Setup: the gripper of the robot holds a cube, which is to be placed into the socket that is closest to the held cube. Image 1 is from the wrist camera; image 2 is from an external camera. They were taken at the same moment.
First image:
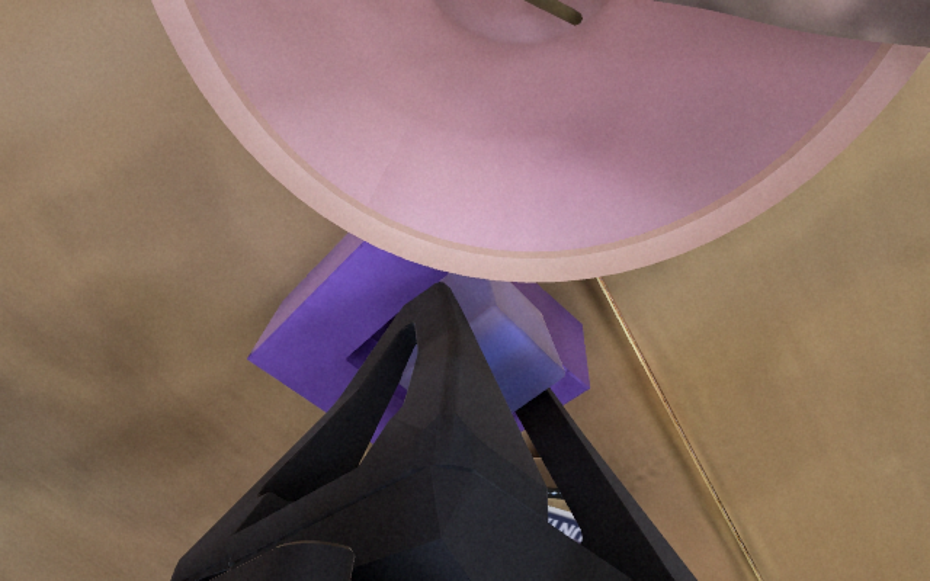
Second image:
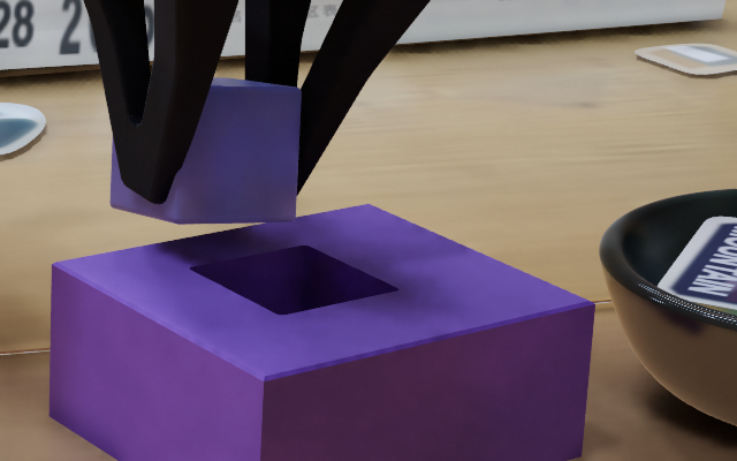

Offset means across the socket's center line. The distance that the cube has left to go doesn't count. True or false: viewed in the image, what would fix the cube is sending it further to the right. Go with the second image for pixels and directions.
True
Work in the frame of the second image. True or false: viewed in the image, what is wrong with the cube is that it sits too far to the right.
False
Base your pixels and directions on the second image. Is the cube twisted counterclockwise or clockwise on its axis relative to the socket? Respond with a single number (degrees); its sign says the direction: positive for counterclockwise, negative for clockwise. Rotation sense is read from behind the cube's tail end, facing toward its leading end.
-6.2
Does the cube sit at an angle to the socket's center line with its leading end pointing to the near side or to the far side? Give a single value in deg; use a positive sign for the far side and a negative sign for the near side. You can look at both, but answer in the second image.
-12.0
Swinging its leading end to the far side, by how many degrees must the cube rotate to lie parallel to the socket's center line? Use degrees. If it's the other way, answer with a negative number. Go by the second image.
12.0
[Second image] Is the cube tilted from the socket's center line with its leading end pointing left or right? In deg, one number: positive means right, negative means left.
-0.1
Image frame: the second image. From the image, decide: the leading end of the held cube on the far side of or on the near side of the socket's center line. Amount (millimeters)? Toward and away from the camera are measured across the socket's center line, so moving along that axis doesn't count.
21 mm to the far side
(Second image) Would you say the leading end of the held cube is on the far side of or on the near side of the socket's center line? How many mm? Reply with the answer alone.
21 mm to the far side
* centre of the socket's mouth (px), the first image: (413, 360)
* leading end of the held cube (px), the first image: (469, 314)
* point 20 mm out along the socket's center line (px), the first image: (401, 407)
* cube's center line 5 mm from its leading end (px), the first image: (471, 324)
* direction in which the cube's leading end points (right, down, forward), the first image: [-0.11, -0.52, 0.85]
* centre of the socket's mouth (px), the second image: (293, 278)
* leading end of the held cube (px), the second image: (201, 215)
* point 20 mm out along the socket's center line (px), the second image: (298, 182)
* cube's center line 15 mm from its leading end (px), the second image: (204, 142)
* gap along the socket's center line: 5 mm
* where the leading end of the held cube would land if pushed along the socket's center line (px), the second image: (200, 240)
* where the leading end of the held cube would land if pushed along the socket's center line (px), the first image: (470, 303)
